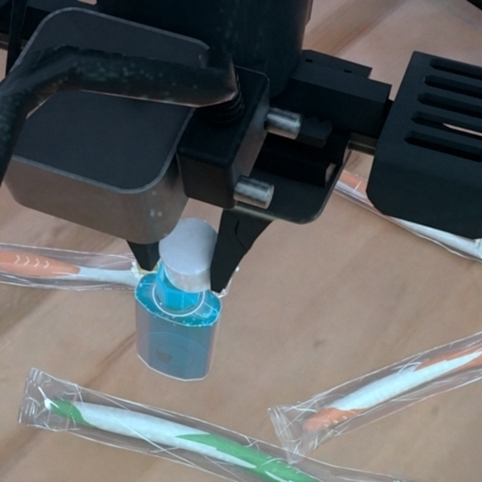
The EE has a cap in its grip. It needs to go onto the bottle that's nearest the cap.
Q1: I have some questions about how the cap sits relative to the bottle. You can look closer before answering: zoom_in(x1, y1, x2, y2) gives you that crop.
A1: zoom_in(110, 180, 260, 330)
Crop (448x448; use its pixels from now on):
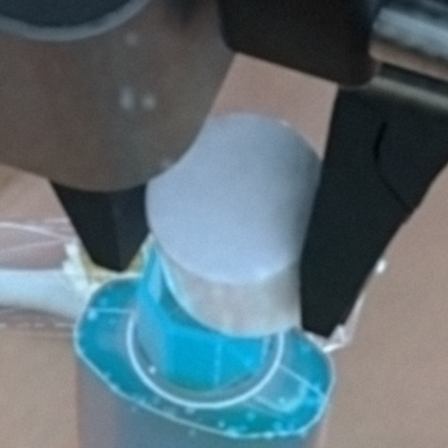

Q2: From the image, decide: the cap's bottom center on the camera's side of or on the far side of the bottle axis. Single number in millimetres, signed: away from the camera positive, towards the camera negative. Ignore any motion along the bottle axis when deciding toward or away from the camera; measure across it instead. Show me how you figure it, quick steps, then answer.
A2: Bottom at (254,249), bottle at (208,280)
Gap along the axis ≈ 5.5 mm
Pushed straight on, it lands at (252,269)
Its miss has a component of 14.2 px away from the camera
Scale that way ≈ 7.04 px/mm
Offset = 14.2 / 7.04 = 2.0 mm
=> 2.0

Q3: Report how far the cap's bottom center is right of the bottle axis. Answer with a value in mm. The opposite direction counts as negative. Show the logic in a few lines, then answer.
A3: Bottom at (254,249), bottle at (208,280)
Gap along the axis ≈ 5.5 mm
Pushed straight on, it lands at (252,269)
Its miss has a component of 43.5 px right
Scale that way ≈ 7.92 px/mm
Offset = 43.5 / 7.92 = 5.5 mm
=> 5.5

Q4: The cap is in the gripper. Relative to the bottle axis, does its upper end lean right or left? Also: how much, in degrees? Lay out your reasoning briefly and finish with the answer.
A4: Bottom at (254,249)
10 mm back along its center line: (245,221)
If it were straight, that would be at (258,211)
The difference has a component of 12.4 px left
At about 8.27 px/mm, that's 12.4 / 8.27 = 1.5 mm
Its upper end leans asin(1.5 / 10) = 9° that way, so its bottom points right
=> Left, 9°

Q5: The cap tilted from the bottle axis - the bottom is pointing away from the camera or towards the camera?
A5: Away

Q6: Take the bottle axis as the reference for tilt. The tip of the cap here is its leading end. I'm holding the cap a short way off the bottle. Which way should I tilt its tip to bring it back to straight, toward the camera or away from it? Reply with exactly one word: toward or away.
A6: toward

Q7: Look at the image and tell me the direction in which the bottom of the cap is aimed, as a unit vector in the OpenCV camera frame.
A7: [0.06, 0.37, 0.93]

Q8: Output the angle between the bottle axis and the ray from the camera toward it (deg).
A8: 27°

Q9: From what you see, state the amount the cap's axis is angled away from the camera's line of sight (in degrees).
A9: 21°

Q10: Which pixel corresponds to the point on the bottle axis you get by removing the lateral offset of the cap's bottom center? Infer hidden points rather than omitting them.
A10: (209,260)
